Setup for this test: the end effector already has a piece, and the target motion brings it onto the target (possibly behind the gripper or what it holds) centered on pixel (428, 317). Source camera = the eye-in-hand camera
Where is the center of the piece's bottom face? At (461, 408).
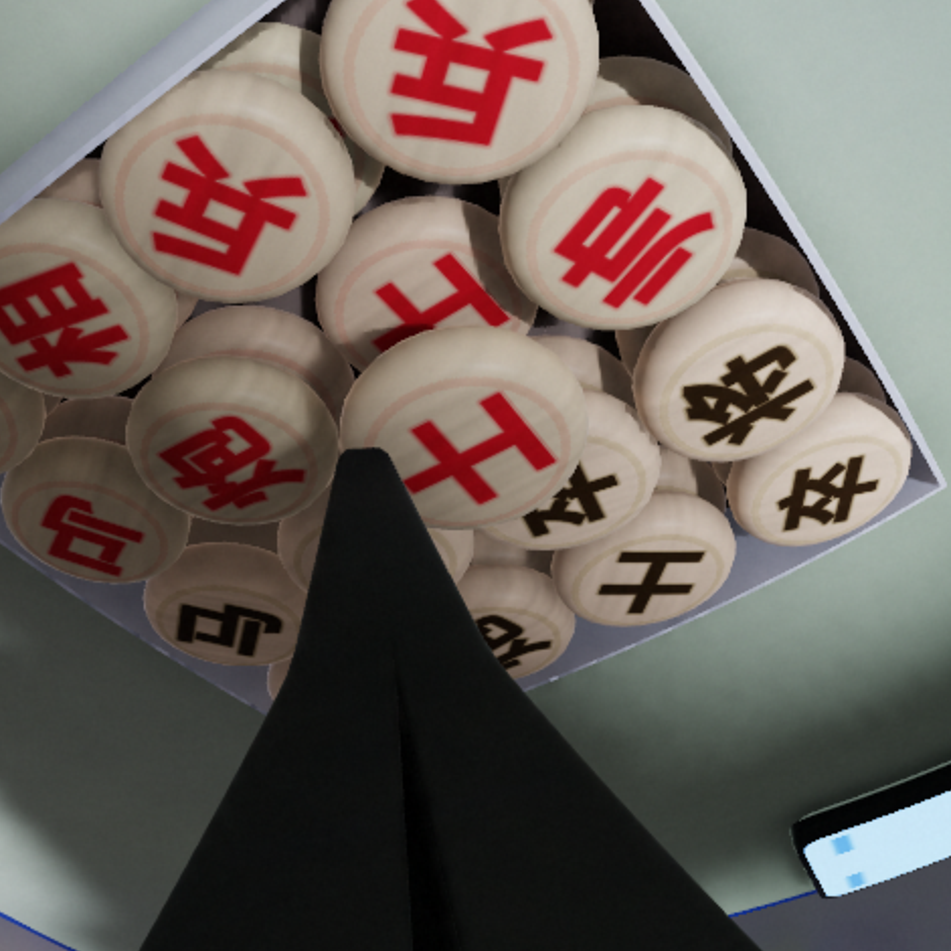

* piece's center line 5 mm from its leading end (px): (465, 438)
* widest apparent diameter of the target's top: 213 px
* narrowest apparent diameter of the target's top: 164 px
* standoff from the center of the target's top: 11.0 mm
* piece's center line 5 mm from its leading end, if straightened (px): (464, 440)
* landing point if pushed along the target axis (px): (457, 344)

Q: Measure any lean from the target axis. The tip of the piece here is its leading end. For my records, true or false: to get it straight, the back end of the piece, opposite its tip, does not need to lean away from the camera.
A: False

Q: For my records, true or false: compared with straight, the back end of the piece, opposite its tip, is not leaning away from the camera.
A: True

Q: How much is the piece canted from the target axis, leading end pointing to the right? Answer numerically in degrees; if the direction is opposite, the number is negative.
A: -1.2

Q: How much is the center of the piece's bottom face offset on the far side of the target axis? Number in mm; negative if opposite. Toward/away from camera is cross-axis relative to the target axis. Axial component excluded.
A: 4.5

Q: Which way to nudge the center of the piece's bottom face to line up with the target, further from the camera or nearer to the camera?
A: nearer
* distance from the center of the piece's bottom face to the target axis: 5.5 mm
